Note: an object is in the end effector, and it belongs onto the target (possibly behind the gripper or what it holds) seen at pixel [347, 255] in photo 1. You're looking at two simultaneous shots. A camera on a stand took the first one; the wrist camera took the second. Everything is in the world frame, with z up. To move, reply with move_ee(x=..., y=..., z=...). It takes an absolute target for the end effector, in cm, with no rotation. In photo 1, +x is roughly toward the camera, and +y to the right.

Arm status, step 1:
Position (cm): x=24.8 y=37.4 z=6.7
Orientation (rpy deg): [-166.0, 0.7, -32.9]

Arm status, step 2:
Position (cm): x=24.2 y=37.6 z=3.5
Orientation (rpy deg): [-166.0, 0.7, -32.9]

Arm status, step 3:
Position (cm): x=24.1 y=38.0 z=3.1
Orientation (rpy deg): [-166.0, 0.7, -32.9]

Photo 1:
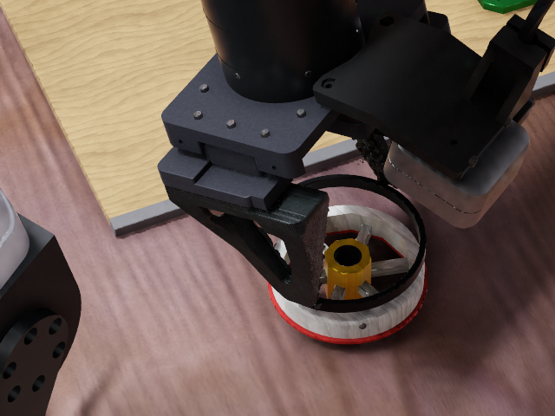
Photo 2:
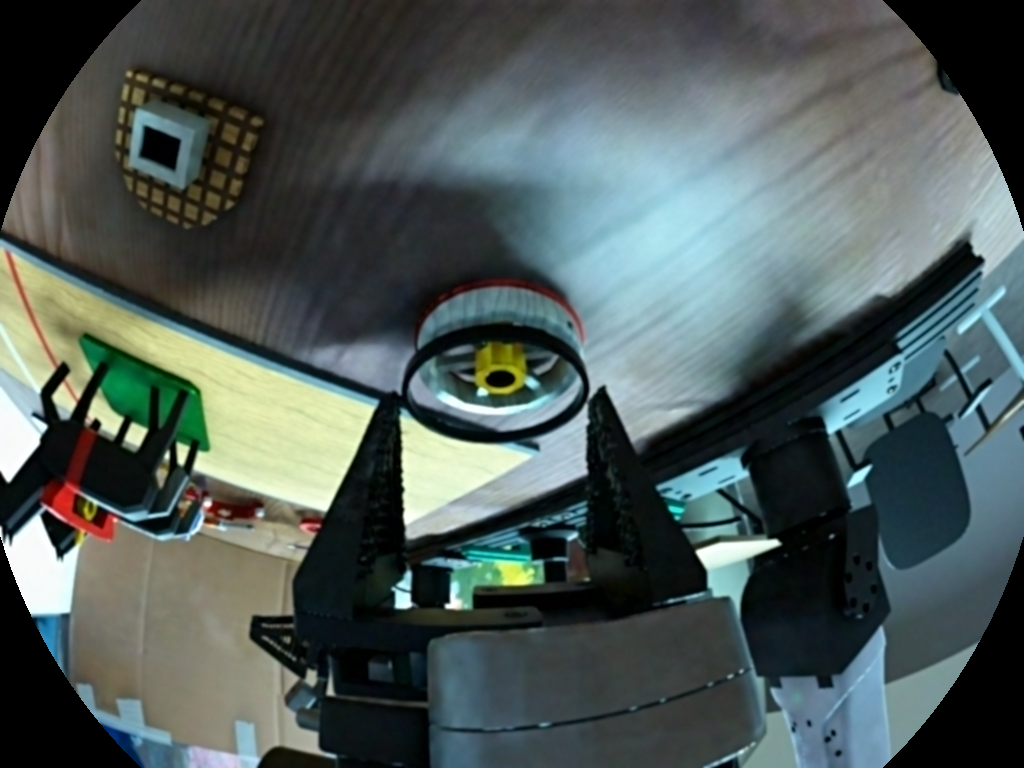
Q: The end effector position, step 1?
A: x=24.8 y=37.4 z=6.7
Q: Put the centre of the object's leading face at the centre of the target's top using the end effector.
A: move_ee(x=24.5, y=38.3, z=2.9)
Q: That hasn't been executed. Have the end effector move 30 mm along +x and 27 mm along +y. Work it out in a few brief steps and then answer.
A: Now at x=24.1 y=38.0 z=3.1
Move by x=3.0 y=2.7 z=0.0
x: 24.1 + 3.0 = 27.1
y: 38.0 + 2.7 = 40.7
z: 3.1 + 0.0 = 3.1
Answer: move_ee(x=27.1, y=40.7, z=3.1)
